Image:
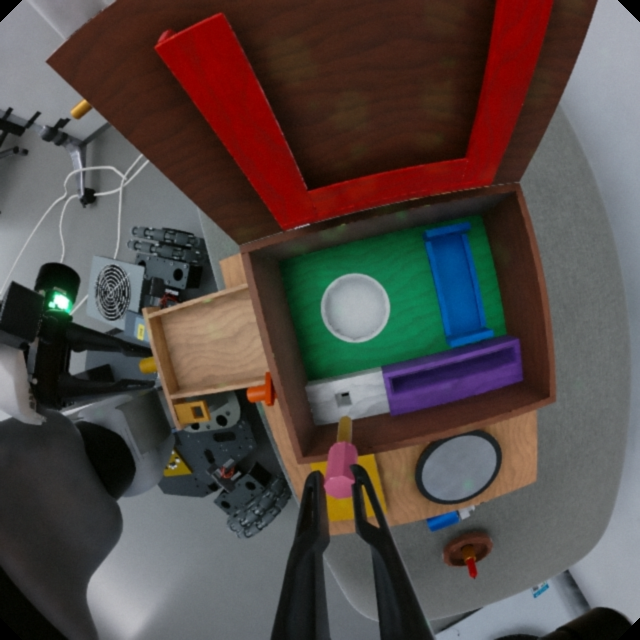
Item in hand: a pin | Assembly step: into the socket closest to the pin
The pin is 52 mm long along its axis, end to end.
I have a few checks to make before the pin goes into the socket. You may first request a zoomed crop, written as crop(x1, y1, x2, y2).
crop(320, 360, 420, 460)
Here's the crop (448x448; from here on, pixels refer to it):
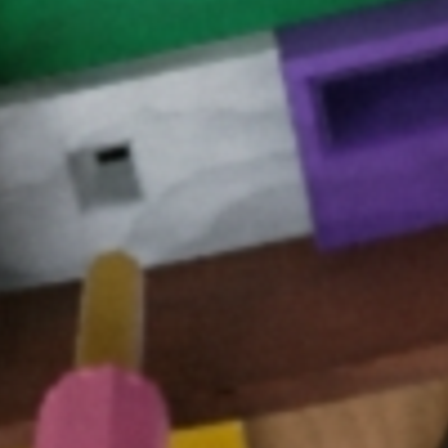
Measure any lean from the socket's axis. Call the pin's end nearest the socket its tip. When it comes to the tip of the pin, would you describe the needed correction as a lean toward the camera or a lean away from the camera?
Away
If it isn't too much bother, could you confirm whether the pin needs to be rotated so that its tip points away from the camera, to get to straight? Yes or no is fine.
Yes
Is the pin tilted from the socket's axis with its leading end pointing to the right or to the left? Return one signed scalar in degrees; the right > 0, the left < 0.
-3
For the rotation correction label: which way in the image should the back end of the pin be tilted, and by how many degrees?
Left, 3°
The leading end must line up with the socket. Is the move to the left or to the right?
left
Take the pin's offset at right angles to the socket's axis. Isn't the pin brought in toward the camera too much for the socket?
No
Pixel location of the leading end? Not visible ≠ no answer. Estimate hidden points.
[115, 262]
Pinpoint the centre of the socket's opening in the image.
[107, 178]
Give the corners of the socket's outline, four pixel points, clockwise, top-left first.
[68, 154], [132, 142], [147, 202], [83, 214]
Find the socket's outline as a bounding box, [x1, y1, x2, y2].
[68, 142, 147, 214]
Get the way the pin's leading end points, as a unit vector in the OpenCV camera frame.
[0.11, -0.19, 0.98]
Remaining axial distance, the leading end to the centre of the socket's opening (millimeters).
20.0 mm
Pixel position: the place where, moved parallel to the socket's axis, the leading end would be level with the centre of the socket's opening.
[125, 198]
